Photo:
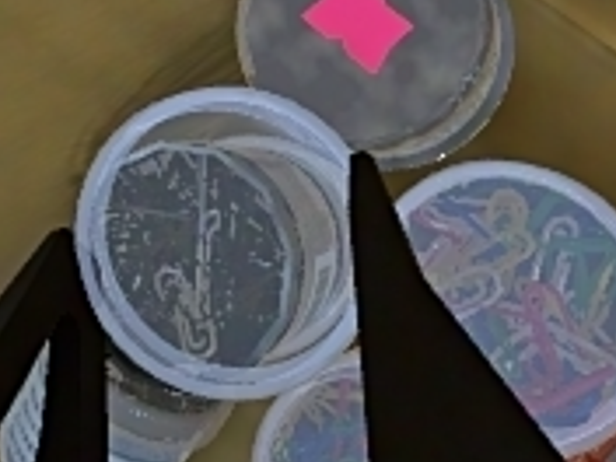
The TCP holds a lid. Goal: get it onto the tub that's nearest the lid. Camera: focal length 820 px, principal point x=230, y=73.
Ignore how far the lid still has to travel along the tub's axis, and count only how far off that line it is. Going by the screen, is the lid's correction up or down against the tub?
The correction is down on the screen.
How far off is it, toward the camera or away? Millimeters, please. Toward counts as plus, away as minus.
+15.9 mm
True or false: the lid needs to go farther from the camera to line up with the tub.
True
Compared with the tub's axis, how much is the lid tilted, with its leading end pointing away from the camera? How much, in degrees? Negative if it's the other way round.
1
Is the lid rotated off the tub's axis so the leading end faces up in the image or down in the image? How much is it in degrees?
10° up
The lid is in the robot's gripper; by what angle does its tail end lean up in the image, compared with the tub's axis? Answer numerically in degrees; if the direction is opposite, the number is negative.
-10
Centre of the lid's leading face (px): x=230, y=235
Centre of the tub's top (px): x=173, y=265
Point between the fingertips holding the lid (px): x=215, y=210
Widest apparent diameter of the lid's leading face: 303 px
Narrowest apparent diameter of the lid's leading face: 281 px
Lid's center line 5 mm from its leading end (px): x=223, y=242
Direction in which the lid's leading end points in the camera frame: [0.26, -0.06, 0.96]
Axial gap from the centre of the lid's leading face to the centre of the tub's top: 7.7 mm
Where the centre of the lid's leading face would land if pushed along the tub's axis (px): x=243, y=232
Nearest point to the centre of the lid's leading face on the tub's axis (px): x=157, y=269
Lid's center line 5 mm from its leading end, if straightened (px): x=221, y=237
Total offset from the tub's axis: 16.2 mm
